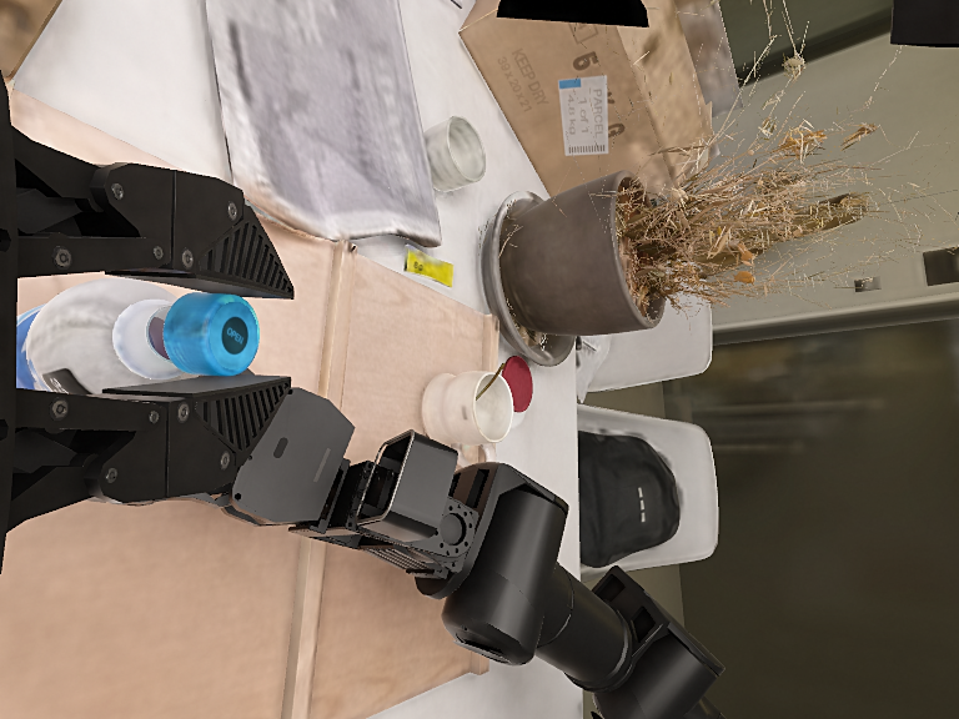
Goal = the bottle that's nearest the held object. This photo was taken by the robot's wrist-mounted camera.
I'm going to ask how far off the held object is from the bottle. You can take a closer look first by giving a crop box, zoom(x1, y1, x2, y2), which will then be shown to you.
zoom(130, 270, 280, 420)
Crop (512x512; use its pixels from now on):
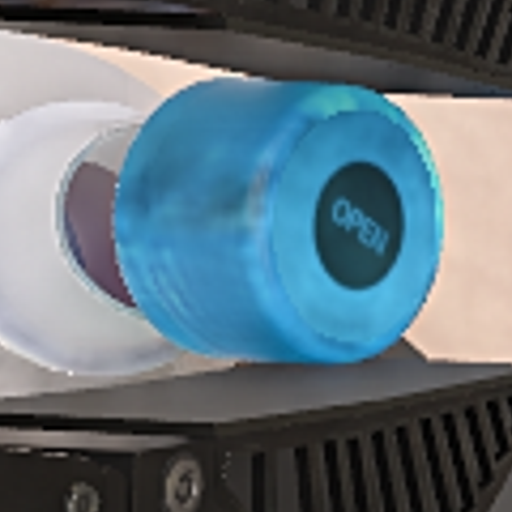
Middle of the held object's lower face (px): (228, 218)
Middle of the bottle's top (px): (165, 221)
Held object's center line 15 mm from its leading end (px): (344, 224)
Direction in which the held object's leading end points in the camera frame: [-0.97, -0.06, 0.24]
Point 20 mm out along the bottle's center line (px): (253, 198)
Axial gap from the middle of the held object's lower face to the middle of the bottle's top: 15.9 mm
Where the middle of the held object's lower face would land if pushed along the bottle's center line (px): (158, 236)
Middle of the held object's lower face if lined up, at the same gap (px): (235, 203)
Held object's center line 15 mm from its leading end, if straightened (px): (299, 199)
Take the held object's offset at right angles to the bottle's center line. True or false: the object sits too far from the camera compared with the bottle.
False
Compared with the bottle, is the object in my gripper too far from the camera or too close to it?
It's too close to the camera.
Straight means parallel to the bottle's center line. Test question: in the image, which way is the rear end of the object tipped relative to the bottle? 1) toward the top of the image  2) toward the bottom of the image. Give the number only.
2
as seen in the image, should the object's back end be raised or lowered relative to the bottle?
it should be raised.
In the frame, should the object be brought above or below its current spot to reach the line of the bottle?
Above
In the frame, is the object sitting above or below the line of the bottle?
Below
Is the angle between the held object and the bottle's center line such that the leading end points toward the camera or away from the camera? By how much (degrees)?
Toward, 18 degrees
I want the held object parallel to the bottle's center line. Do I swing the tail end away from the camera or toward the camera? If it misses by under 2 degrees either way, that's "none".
Toward
